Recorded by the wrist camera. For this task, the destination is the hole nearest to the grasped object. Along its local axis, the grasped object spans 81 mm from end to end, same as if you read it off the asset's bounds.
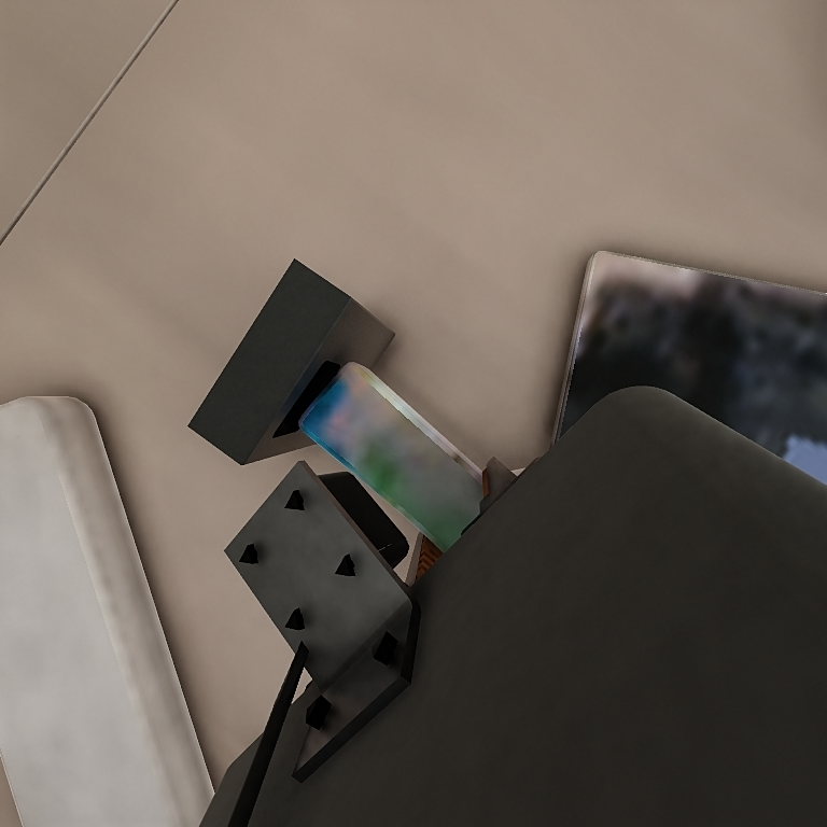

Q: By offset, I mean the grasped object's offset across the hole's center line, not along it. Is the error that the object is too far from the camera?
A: Yes
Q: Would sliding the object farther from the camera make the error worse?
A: Yes
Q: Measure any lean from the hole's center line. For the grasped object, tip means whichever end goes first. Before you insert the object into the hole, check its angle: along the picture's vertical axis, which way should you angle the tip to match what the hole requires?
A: Down
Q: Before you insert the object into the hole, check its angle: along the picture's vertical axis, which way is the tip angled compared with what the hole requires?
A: Up
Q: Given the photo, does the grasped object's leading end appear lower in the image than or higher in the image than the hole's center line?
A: Higher
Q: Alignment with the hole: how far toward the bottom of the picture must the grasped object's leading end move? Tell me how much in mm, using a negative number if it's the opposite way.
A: 6.7
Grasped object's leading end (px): [329, 390]
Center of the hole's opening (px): [308, 399]
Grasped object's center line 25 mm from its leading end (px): [380, 435]
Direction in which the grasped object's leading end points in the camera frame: [-0.76, -0.65, 0.08]
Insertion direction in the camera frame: [-0.82, -0.57, 0.08]
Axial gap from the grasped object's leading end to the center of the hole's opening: 2.3 mm
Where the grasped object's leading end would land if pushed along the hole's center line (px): [324, 387]
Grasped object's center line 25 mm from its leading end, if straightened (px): [384, 429]
